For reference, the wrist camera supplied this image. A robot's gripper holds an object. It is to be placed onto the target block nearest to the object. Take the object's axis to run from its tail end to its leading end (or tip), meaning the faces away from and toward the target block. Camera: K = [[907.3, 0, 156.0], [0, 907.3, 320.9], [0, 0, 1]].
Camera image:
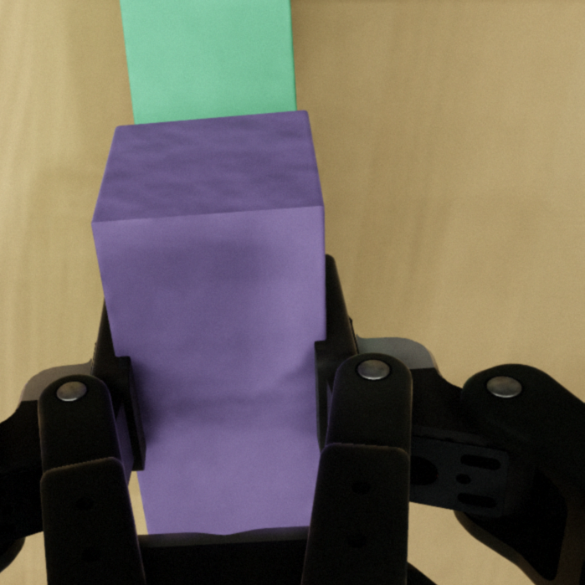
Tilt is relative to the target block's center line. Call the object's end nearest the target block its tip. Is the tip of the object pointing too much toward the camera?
Yes
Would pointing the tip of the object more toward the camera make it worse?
Yes
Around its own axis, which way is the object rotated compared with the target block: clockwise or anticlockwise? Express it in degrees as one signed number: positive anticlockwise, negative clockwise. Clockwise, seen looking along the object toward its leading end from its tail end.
-0.9
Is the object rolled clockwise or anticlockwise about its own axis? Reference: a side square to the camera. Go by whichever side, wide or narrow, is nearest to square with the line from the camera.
Anticlockwise
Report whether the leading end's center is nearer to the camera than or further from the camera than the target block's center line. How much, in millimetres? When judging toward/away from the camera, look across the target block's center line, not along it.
0 mm
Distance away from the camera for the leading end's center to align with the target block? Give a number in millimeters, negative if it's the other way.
0
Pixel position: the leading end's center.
(224, 281)
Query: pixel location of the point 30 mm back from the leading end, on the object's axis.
(223, 369)
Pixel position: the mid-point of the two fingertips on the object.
(222, 300)
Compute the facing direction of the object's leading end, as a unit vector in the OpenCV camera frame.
[0.07, -0.58, 0.81]
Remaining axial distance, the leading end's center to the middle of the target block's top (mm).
22 mm
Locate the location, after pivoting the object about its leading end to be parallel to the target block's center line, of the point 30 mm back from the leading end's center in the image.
(221, 332)
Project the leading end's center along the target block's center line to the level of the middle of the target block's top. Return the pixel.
(226, 253)
